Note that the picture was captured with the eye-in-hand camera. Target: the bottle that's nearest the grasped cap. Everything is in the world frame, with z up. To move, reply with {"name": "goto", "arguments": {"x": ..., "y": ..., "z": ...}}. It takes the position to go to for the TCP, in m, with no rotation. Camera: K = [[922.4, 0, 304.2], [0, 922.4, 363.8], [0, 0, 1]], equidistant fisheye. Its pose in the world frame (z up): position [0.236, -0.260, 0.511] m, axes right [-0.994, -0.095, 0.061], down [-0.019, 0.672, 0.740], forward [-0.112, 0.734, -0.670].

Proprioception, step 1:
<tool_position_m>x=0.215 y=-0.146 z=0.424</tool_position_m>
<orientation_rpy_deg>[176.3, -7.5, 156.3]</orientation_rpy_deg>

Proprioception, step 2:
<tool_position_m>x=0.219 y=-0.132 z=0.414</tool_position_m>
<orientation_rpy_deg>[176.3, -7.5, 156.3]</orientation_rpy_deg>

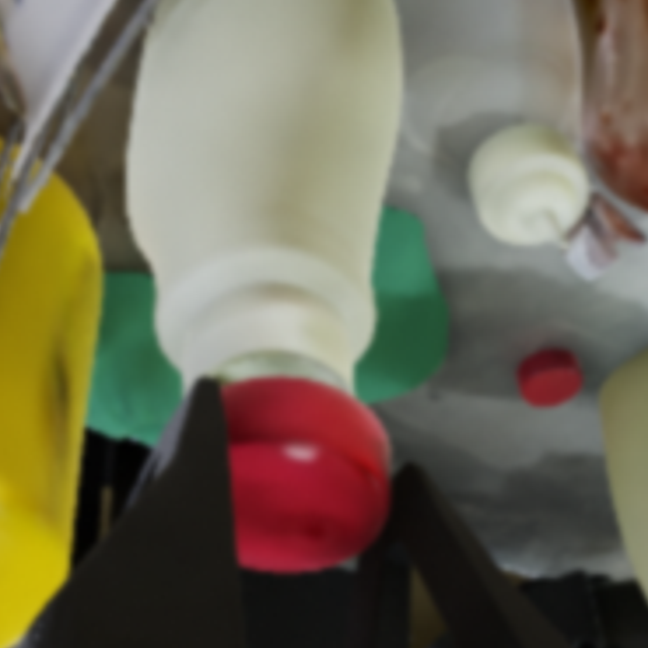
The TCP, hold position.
{"name": "goto", "arguments": {"x": 0.219, "y": -0.132, "z": 0.414}}
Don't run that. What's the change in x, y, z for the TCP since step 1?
x=0.004 y=0.014 z=-0.010
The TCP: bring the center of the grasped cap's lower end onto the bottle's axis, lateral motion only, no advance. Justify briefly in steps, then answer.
Now at x=0.219 y=-0.132 z=0.414
Move by x=0.002 y=0.004 z=0.000
x: 0.219 + 0.002 = 0.221
y: -0.132 + 0.004 = -0.128
z: 0.414 + 0.000 = 0.414
So: {"name": "goto", "arguments": {"x": 0.221, "y": -0.128, "z": 0.414}}
